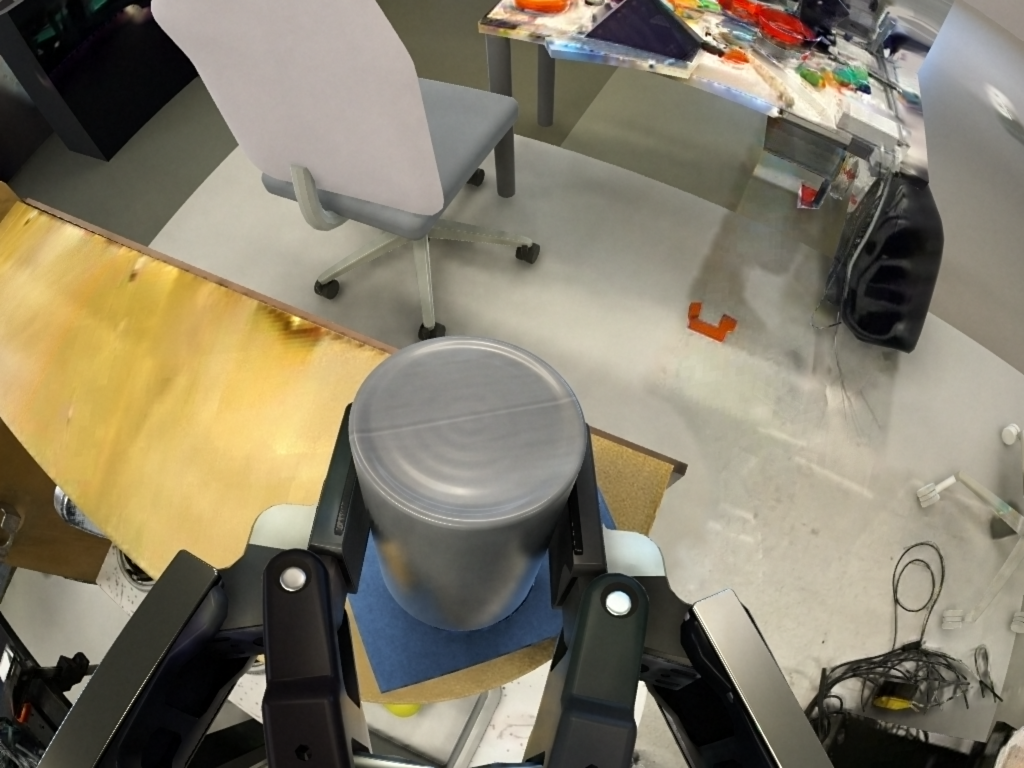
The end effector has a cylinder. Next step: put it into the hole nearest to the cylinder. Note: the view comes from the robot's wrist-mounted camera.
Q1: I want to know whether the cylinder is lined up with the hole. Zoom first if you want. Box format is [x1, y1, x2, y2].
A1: [220, 310, 600, 690]
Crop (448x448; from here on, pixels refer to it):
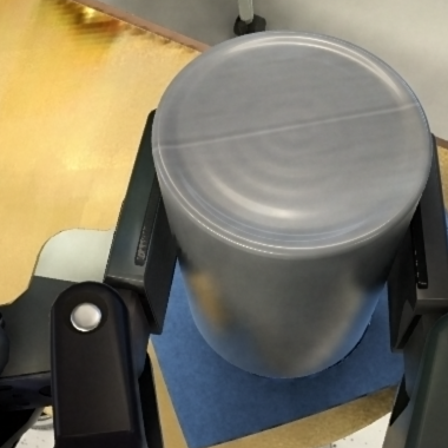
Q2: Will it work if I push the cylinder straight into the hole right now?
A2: No. Swing the cylinder's rear end 9 deg to the left and 19 deg toward the bottom of the picture, pivoting on its leading end. Then guide it straight in.
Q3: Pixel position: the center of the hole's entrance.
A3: (284, 292)
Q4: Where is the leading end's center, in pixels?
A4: (280, 290)
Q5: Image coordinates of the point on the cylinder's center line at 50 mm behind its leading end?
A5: (292, 172)
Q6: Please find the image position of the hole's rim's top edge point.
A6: (286, 205)
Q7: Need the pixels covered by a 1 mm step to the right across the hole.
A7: 4.0
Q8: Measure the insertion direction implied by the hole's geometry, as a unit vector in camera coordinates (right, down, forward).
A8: [0.03, 0.40, 0.92]
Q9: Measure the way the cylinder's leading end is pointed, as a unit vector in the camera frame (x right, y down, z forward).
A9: [-0.13, 0.67, 0.73]
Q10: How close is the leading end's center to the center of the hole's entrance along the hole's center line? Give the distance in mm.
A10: Can't tell exactly when looking along the axis: about 3 to 19 mm. A look from the side would settle it.
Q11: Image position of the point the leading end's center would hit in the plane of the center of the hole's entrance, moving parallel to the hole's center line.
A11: (285, 293)
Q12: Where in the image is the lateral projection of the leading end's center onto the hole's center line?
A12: (279, 289)
